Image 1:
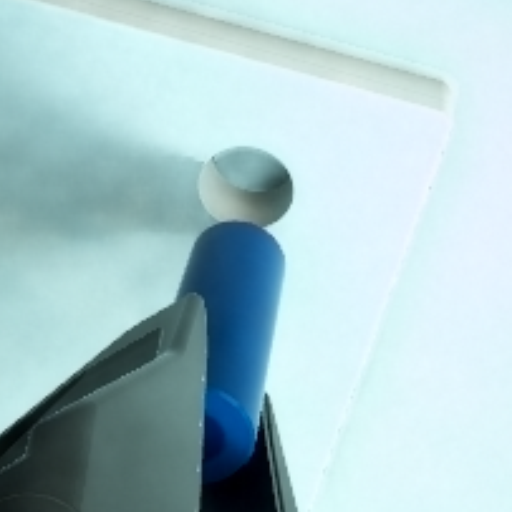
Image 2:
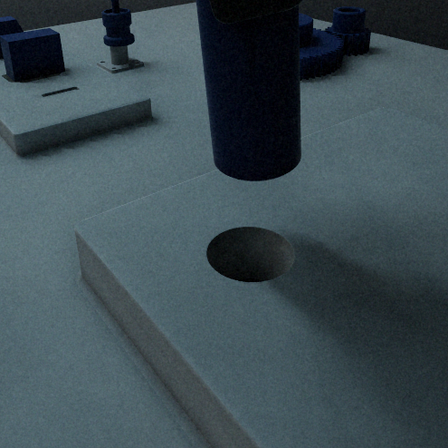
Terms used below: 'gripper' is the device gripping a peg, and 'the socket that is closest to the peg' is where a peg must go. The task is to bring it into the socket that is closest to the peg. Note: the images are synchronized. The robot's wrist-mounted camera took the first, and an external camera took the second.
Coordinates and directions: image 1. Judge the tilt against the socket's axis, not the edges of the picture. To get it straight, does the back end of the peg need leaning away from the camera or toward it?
Away from the camera

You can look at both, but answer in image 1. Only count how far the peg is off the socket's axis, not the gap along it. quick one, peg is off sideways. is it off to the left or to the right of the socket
to the right

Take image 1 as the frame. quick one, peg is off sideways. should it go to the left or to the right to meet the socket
to the left

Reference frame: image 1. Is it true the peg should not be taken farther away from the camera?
Yes

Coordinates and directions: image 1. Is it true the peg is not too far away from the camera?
No

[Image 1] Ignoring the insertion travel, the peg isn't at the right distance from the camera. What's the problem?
It's too far from the camera.
